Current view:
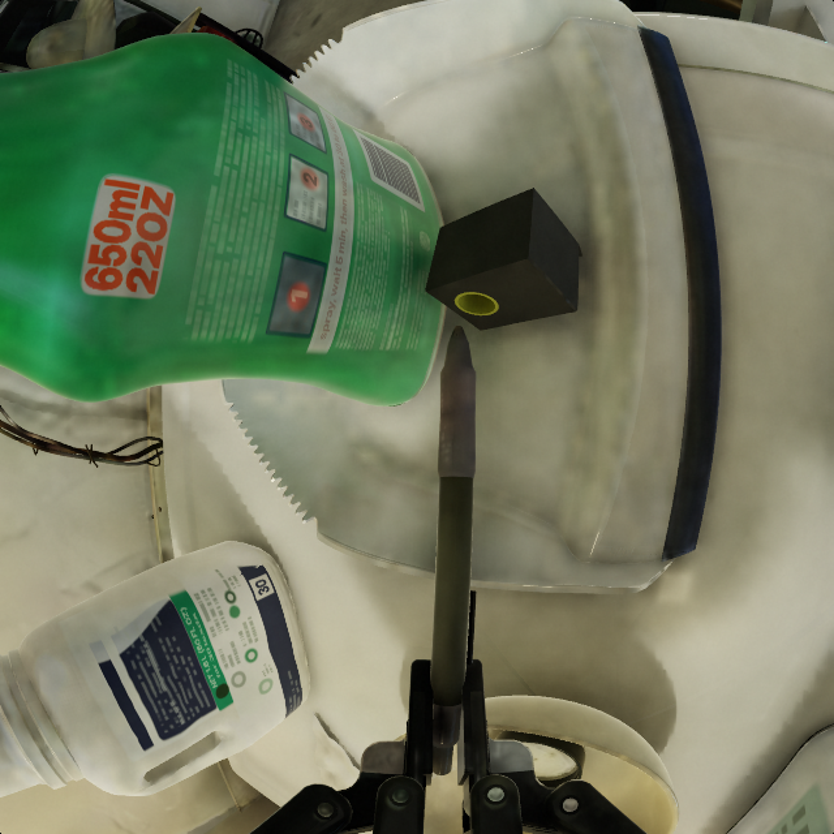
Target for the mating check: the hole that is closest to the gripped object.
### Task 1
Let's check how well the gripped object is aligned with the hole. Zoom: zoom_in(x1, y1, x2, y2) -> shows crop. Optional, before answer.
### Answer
zoom_in(380, 260, 550, 430)
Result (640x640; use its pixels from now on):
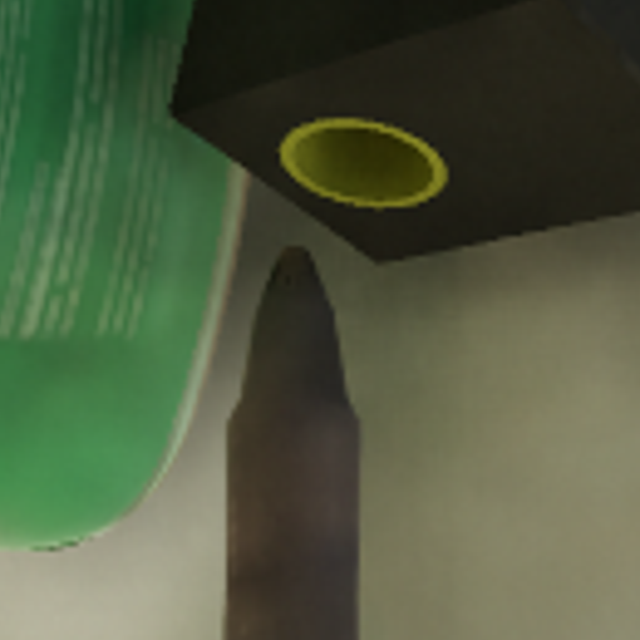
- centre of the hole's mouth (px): [362, 165]
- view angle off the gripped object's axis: 63 degrees

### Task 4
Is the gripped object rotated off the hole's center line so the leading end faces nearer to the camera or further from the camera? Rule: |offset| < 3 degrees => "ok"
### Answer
ok
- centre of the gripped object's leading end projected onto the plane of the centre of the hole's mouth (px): [311, 166]

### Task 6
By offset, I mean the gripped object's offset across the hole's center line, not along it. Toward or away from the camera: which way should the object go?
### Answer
Toward the camera

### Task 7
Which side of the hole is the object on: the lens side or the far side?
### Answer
the far side
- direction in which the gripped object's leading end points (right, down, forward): [0.04, -0.97, 0.25]
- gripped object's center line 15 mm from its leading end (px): [294, 416]
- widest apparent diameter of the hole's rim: 142 px
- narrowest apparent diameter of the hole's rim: 71 px

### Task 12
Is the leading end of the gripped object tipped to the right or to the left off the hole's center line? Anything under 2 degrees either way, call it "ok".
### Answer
left

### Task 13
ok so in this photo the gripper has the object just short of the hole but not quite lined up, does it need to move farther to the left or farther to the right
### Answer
farther to the right

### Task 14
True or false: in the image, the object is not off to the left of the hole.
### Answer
False
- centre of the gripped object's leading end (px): [294, 252]
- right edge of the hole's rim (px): [433, 178]
